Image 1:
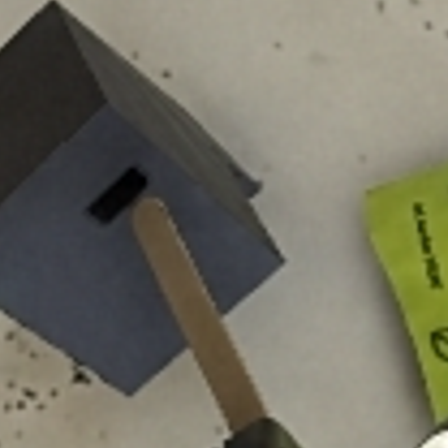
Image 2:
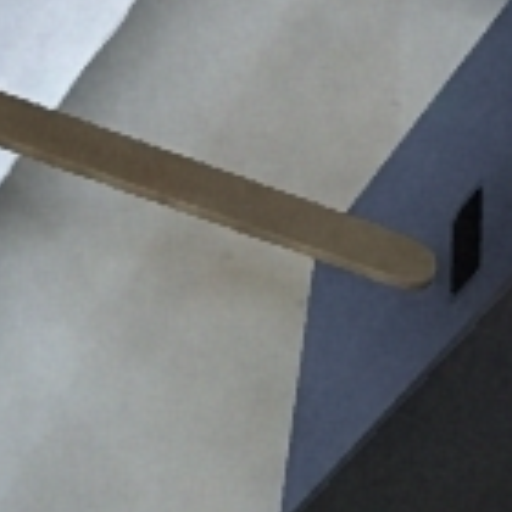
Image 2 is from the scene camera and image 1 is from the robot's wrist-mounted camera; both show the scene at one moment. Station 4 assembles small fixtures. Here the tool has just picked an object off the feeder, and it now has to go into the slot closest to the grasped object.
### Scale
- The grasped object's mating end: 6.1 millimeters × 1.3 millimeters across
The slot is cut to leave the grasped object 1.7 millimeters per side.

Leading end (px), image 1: (141, 203)
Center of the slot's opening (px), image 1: (118, 196)
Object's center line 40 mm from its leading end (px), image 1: (243, 413)
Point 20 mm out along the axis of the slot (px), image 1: (158, 277)
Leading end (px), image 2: (433, 271)
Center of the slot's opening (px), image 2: (465, 242)
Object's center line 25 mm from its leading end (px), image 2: (121, 160)
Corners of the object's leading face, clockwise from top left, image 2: (438, 246), (434, 287), (428, 297), (432, 257)
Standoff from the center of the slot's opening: 1.2 mm
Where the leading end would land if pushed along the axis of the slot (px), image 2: (447, 277)
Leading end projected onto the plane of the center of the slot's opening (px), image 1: (139, 199)
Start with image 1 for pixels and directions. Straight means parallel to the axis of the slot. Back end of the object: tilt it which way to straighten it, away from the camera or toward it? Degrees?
Toward the camera, 10°
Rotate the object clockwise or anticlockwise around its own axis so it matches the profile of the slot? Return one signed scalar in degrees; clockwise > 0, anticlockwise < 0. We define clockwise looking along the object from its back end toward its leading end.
8
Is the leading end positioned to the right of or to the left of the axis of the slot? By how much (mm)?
Right, 2.5 mm
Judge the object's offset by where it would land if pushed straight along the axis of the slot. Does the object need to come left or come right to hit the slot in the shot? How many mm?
Left, 2.5 mm
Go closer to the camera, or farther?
Closer.
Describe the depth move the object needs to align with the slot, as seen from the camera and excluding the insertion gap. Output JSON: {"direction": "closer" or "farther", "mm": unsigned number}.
{"direction": "closer", "mm": 2.1}
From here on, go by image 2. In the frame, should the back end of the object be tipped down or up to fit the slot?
up
